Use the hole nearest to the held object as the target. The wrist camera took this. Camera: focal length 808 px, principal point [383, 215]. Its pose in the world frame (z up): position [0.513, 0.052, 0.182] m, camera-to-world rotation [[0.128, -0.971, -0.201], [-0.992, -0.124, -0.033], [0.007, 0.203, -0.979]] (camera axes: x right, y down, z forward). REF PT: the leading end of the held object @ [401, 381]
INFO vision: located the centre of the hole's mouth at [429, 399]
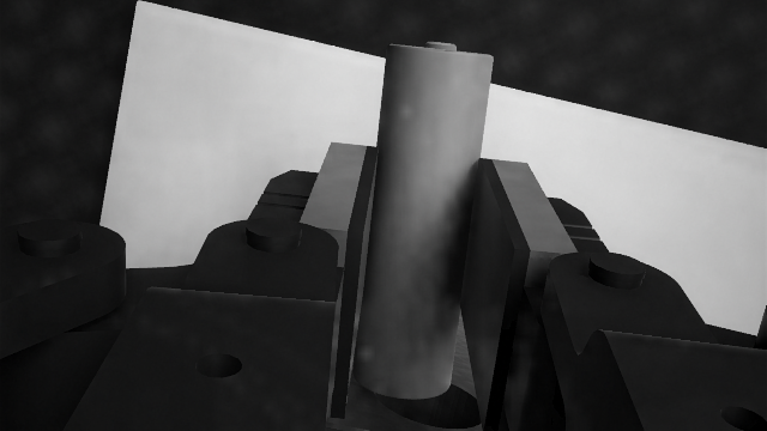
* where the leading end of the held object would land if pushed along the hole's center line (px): [398, 390]
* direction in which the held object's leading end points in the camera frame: [-0.11, 0.97, 0.20]
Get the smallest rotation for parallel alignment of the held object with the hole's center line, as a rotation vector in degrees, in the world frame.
[0, 0, -7]
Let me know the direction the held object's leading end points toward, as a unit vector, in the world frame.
[-1.00, -0.02, 0.00]
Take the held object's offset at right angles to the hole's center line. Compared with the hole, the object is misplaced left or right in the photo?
Left
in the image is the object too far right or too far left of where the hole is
too far left
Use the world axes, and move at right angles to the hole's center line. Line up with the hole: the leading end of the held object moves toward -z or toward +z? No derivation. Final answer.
+z
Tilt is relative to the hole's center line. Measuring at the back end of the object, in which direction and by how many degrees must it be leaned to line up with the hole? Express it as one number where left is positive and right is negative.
-6°
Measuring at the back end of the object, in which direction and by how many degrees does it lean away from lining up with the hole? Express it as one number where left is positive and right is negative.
+6°
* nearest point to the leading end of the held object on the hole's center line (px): [431, 389]
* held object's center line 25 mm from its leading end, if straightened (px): [439, 225]
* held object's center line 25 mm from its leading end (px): [419, 222]
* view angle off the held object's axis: 67°
